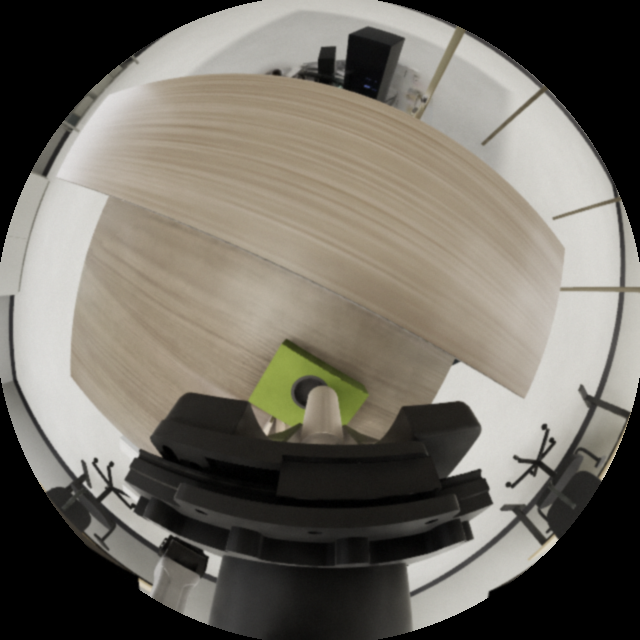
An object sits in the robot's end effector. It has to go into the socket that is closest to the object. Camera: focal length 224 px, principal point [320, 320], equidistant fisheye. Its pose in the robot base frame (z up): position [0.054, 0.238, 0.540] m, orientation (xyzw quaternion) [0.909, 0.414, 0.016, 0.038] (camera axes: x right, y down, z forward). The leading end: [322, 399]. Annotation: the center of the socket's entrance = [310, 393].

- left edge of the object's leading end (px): [307, 398]
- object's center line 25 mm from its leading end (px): [322, 409]
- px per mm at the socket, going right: 1.0
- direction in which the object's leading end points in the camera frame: [0.02, -0.03, 1.00]

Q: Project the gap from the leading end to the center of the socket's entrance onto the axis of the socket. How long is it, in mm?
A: Can't tell exactly at this size: probably 11 to 36 mm. A closer look would settle it.
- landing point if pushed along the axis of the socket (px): [322, 393]
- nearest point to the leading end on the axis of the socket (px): [309, 399]
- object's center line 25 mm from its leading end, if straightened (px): [323, 411]

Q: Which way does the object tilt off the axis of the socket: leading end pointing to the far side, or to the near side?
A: far side

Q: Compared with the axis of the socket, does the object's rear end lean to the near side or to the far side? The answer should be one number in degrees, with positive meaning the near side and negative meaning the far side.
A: 3

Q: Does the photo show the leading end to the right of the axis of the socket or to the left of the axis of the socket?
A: right

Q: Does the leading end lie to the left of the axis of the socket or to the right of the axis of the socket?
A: right

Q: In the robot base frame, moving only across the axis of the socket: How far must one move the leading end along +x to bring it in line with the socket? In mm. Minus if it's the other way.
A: -8.3

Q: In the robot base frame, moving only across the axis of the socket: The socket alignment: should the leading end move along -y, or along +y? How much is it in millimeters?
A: 10.0 mm -y

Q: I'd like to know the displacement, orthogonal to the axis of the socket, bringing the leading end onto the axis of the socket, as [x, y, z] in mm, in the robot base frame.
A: [-8.3, -10.0, 0.0]
